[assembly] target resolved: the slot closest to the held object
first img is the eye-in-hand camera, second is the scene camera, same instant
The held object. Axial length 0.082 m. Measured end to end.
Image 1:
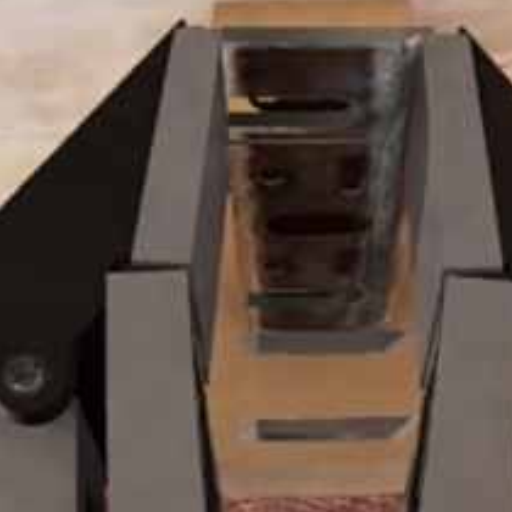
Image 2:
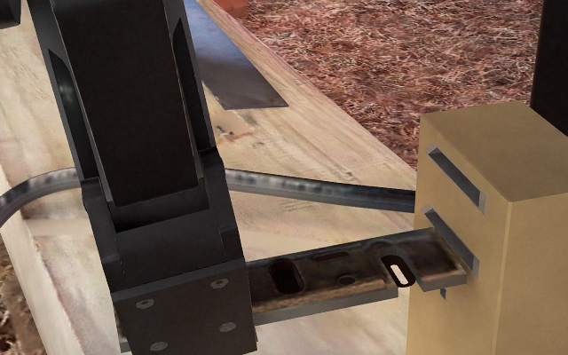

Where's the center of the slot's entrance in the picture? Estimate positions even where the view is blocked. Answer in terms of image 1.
(332, 343)
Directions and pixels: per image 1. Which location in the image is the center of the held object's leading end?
(320, 326)
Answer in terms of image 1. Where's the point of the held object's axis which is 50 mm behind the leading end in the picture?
(325, 177)
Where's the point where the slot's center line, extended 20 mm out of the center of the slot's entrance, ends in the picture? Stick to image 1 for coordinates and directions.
(329, 300)
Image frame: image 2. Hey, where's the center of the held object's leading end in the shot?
(445, 249)
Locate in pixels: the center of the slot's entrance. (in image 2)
(447, 234)
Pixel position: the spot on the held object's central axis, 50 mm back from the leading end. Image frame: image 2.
(247, 289)
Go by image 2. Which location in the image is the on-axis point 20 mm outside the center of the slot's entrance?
(372, 247)
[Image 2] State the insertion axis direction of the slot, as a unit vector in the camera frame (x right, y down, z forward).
[0.96, -0.15, 0.25]
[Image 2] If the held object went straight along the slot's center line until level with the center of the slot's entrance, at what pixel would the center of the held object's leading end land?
(450, 248)
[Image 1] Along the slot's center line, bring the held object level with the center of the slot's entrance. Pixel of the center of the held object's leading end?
(321, 328)
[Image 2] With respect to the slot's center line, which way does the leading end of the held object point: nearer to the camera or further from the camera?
nearer
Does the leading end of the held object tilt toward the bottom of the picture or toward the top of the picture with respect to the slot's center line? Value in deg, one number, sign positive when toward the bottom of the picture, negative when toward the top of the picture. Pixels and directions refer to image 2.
-1.1
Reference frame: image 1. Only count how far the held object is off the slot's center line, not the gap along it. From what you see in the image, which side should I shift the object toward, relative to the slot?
The right
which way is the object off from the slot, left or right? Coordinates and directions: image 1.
left
